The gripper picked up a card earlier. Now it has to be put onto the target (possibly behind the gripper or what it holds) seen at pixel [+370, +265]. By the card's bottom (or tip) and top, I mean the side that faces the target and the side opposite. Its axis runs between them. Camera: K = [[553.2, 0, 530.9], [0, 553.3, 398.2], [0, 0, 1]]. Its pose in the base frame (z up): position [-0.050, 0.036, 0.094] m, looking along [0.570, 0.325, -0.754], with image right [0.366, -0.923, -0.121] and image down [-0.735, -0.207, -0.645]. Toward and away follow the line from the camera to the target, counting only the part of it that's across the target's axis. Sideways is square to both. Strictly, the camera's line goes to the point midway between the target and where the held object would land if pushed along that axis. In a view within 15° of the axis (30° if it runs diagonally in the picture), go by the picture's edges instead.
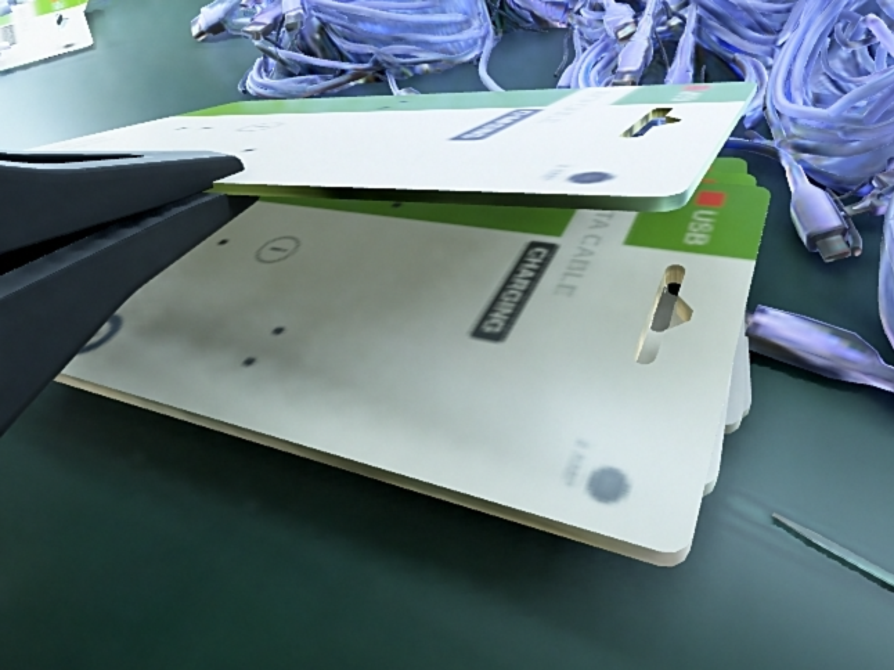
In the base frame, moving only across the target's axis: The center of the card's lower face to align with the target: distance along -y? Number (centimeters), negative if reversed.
1.29
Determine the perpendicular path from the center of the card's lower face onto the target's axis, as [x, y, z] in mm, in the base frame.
[-25.9, -12.9, 0.0]
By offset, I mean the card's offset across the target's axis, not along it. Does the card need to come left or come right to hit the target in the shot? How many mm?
Left, 8.3 mm
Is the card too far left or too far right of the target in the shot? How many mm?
Right, 8.3 mm
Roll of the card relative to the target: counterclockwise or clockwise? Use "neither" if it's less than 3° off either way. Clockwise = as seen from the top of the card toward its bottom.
neither
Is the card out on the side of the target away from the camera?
Yes
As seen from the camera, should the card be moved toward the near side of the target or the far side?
near
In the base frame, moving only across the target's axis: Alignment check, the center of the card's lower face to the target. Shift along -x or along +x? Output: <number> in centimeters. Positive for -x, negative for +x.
2.59
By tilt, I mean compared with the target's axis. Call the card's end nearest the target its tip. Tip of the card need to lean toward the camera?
No
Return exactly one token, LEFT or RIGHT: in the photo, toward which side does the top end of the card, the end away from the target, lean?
RIGHT
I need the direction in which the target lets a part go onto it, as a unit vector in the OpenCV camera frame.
[0.12, 0.65, 0.75]
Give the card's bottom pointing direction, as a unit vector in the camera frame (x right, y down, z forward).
[0.08, 0.81, 0.58]
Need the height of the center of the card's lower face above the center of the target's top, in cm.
1.97 cm
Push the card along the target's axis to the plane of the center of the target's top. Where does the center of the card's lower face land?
(381, 204)
